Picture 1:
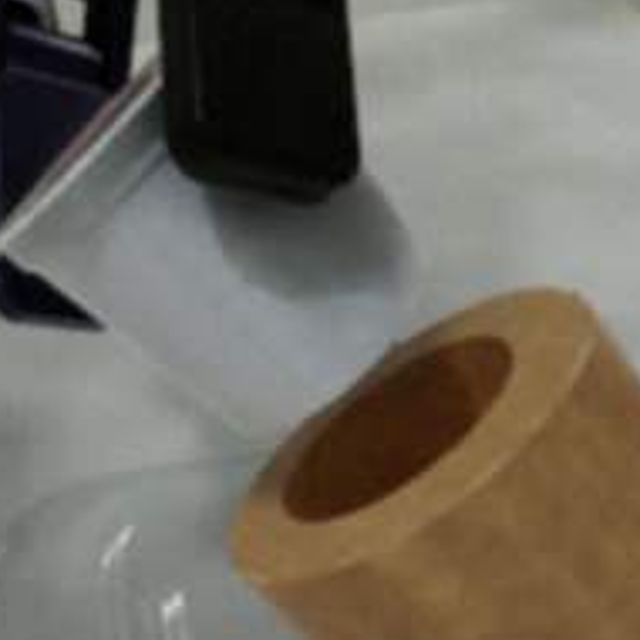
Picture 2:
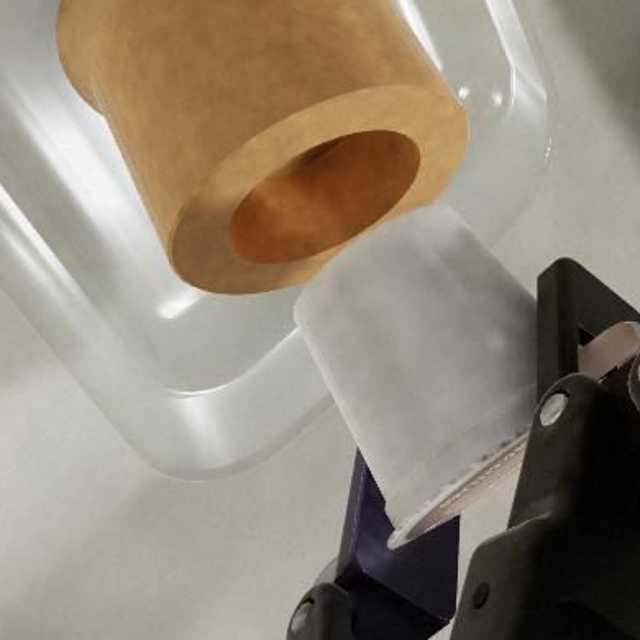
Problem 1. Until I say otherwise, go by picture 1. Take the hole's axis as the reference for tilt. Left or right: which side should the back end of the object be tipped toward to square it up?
Right
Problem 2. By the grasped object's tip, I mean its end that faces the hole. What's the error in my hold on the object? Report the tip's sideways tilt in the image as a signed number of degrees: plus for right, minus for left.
4°
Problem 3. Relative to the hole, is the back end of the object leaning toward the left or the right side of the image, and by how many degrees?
Toward the left side, 4 degrees
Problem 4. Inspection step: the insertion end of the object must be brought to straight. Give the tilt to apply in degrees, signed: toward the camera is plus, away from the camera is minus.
6°
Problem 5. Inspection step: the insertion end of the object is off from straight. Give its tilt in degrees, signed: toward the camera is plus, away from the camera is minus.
-6°
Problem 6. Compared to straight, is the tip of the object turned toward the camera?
No
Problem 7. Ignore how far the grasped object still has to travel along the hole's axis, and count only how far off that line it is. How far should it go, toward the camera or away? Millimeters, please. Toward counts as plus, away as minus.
-2 mm
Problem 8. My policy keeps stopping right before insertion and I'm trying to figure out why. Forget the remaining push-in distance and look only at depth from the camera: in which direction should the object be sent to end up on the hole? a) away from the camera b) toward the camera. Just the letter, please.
a
